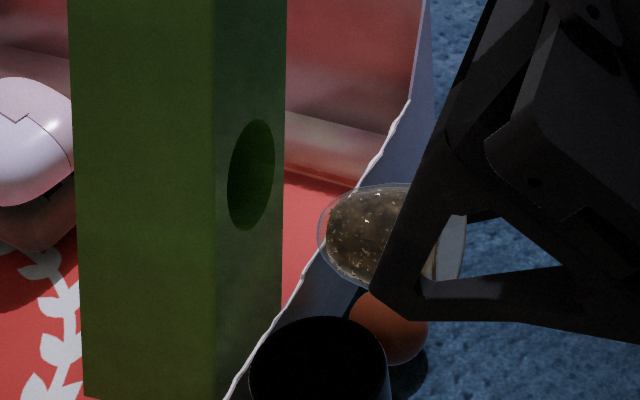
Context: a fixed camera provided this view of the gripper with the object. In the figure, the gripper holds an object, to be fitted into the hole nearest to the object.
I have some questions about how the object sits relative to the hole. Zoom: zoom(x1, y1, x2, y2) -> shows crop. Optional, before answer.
zoom(180, 40, 540, 400)
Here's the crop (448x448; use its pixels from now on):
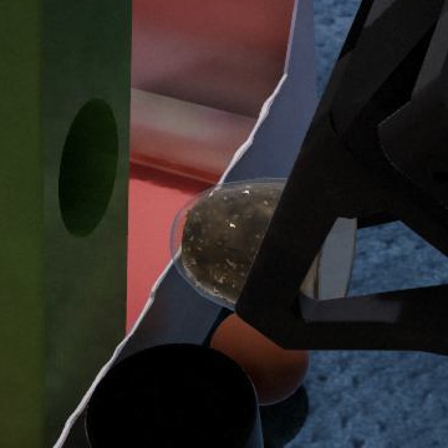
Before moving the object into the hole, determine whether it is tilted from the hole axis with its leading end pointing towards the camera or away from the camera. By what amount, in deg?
Away, 1 degree
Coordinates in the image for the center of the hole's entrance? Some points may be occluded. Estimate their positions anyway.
(89, 168)
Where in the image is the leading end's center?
(179, 235)
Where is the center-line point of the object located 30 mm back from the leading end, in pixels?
(316, 255)
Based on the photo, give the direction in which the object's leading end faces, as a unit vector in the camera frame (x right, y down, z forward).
[-0.93, -0.13, 0.35]
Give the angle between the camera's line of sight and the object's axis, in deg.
70 degrees
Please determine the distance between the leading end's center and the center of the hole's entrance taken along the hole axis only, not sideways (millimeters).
23 mm
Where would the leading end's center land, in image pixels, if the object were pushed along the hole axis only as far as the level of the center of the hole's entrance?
(82, 219)
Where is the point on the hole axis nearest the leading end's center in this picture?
(187, 182)
